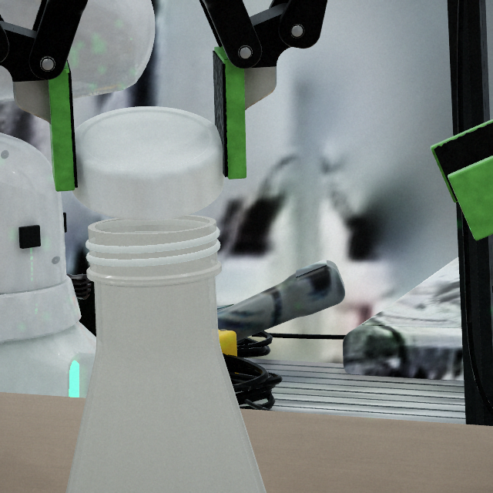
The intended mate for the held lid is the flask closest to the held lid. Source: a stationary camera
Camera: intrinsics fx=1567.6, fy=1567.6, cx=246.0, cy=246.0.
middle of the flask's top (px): [151, 223]
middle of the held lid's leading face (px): [147, 184]
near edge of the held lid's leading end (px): [148, 222]
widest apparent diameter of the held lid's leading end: 153 px
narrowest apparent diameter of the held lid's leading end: 73 px
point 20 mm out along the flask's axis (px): [148, 167]
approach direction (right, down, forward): [0.04, 0.99, 0.17]
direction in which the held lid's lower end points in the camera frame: [-0.01, 0.86, 0.51]
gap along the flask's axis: 13.4 mm
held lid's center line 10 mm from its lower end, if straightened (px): [146, 156]
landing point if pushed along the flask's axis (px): [149, 221]
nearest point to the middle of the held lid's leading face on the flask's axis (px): [149, 186]

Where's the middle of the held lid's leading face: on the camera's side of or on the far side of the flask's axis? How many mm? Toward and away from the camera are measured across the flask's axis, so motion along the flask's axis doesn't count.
Hard to tell from this view: somewhere between 3.0 mm to the far side and 14.0 mm to the far side. I'd look again from closer, or from another side.

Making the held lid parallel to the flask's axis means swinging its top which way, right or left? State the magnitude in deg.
1° left

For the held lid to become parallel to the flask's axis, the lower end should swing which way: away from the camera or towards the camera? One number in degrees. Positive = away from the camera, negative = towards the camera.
-21

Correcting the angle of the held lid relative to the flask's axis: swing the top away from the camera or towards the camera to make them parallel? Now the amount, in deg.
21° away
